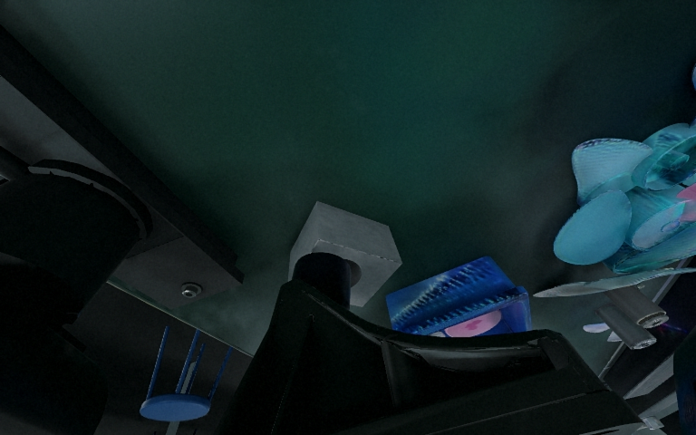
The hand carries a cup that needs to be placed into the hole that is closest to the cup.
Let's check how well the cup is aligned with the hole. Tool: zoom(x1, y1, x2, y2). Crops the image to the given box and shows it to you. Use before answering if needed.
zoom(250, 190, 400, 340)
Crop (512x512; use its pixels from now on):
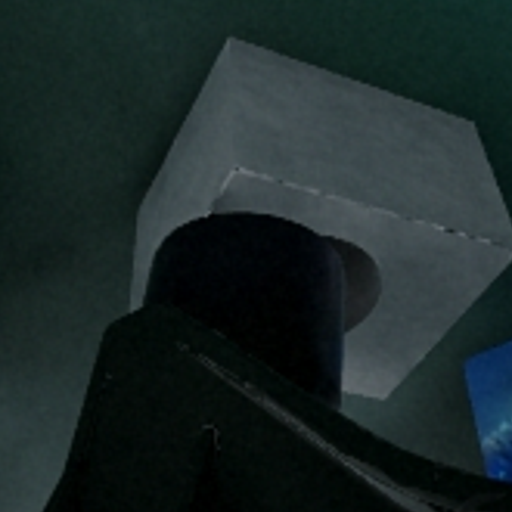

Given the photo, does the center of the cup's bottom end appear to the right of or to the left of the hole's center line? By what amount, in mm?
9 mm left

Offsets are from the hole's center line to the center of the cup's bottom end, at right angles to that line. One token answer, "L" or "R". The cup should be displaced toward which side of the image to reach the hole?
R

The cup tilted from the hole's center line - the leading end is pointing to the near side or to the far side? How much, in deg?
5° to the near side

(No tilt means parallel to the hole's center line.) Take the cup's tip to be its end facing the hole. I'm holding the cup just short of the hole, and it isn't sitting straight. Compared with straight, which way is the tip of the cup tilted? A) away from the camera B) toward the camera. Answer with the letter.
B

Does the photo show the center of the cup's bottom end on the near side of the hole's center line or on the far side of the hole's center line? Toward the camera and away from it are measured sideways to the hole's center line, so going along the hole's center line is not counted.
near side

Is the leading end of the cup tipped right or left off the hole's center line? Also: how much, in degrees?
9° right

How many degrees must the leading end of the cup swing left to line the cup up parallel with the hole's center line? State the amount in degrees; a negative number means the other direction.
9
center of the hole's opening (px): (295, 295)
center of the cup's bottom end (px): (249, 270)
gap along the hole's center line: 13 mm
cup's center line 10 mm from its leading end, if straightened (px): (251, 313)
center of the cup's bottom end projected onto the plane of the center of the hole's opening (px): (247, 223)
